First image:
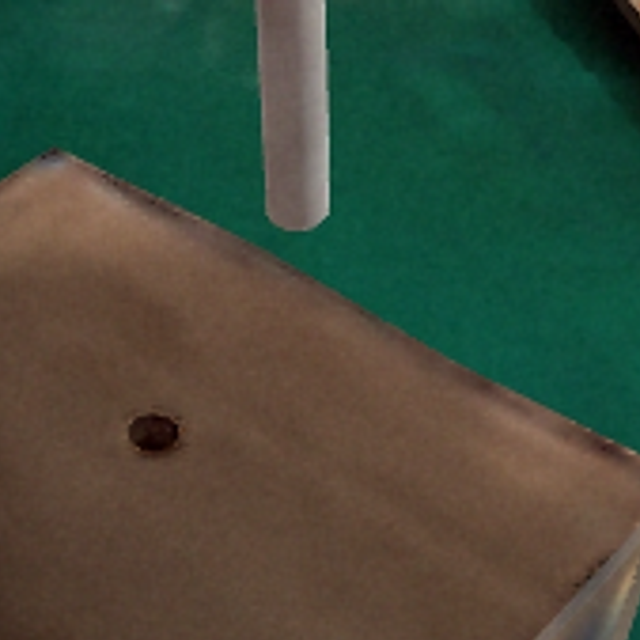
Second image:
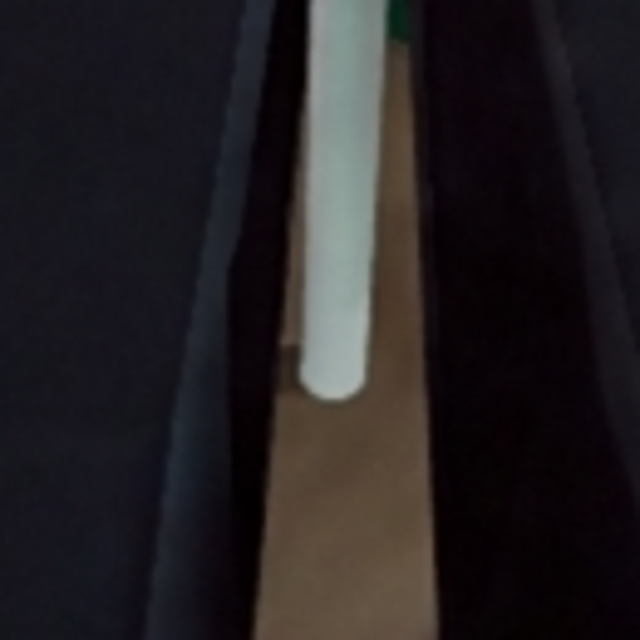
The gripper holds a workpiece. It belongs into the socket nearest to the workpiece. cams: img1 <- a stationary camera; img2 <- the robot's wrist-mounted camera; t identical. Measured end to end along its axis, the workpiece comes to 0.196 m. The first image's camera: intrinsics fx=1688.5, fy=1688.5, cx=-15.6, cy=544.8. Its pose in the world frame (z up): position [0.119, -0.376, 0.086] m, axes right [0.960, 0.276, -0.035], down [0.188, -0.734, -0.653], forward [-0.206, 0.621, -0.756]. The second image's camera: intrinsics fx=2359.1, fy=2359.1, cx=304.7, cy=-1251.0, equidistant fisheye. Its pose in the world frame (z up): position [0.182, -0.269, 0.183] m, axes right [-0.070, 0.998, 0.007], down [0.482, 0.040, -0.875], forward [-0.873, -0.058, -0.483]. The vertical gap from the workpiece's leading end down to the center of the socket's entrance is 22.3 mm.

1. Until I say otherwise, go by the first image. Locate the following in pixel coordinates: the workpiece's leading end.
(298, 217)
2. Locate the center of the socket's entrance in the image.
(153, 432)
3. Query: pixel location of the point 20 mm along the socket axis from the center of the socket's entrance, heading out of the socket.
(163, 251)
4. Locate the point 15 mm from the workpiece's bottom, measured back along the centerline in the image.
(292, 45)
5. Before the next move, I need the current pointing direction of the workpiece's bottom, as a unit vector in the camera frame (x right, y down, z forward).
[0.16, 0.67, 0.72]
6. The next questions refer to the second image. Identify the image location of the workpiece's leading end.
(333, 377)
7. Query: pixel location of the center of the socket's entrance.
(293, 366)
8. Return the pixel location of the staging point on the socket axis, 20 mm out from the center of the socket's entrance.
(293, 278)
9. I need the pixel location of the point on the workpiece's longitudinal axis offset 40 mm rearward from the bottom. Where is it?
(345, 88)
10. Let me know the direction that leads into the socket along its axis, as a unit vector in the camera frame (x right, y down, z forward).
[-0.01, 0.88, 0.48]
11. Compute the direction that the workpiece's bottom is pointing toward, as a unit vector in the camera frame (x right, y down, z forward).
[-0.01, 0.93, 0.36]
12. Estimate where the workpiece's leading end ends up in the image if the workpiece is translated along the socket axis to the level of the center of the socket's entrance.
(328, 467)
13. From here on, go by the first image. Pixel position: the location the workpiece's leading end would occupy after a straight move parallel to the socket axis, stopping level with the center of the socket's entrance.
(271, 422)
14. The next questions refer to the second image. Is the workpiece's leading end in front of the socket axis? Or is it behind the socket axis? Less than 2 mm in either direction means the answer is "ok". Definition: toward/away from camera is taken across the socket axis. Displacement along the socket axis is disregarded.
In front
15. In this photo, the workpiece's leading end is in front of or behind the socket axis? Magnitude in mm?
In front, 10 mm
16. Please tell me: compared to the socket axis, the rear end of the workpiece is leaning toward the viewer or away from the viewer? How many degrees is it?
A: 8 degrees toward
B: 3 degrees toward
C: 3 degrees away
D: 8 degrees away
D
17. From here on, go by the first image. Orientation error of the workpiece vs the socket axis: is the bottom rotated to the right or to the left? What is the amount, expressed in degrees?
Right, 8 degrees
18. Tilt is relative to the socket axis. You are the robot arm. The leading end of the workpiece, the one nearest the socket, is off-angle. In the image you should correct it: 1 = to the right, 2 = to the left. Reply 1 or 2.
2
